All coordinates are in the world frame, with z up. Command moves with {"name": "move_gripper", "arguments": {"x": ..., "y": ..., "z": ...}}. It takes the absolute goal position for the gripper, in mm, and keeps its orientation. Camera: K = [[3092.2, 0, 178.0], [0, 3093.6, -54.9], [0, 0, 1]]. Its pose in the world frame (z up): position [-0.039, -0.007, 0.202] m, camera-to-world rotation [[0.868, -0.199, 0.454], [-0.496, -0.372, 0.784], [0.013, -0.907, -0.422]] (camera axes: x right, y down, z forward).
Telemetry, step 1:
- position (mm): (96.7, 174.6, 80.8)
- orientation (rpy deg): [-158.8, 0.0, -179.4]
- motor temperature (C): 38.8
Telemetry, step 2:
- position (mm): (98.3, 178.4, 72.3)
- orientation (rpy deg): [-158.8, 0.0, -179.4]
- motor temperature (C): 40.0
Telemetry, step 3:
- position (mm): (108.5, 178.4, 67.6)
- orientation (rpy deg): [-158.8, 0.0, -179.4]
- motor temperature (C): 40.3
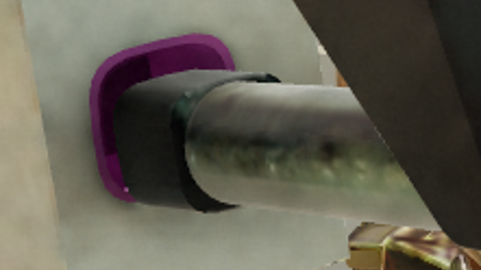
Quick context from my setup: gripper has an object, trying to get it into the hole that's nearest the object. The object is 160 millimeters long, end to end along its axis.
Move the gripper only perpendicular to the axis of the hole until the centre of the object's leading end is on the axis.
{"name": "move_gripper", "arguments": {"x": 108.6, "y": 179.0, "z": 69.5}}

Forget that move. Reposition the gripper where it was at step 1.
{"name": "move_gripper", "arguments": {"x": 96.7, "y": 174.6, "z": 80.8}}
